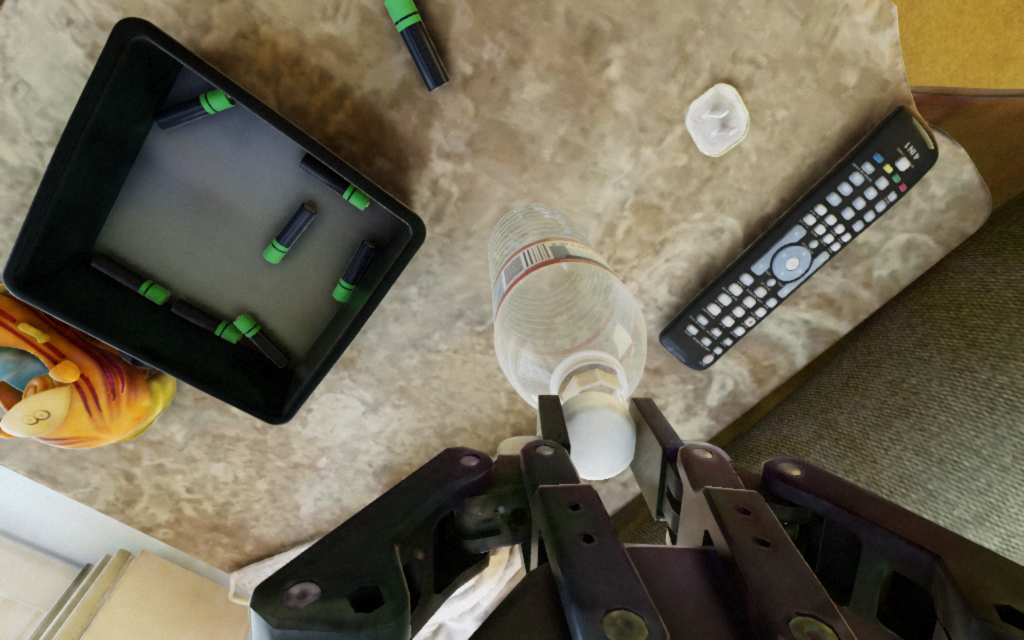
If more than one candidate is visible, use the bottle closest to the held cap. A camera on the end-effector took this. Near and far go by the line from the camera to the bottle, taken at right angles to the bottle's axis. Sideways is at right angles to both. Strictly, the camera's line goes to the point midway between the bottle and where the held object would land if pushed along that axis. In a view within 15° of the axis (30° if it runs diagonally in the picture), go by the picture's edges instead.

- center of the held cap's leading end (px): (591, 429)
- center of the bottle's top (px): (597, 407)
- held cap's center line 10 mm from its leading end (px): (596, 442)
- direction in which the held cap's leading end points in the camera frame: [-0.01, -0.20, 0.98]
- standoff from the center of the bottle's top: 6 mm
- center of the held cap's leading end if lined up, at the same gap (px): (601, 417)
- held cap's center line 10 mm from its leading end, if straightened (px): (598, 449)
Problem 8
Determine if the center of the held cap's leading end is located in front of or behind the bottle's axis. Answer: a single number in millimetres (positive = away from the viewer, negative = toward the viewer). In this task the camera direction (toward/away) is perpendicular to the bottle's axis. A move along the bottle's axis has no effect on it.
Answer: +3
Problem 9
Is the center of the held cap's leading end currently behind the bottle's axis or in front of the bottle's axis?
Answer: behind
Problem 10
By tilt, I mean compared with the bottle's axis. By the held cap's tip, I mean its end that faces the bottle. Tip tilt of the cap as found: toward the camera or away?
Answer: As found, the tip is tilted 14° away from the camera.
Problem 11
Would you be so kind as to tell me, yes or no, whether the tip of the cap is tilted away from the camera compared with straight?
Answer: Yes
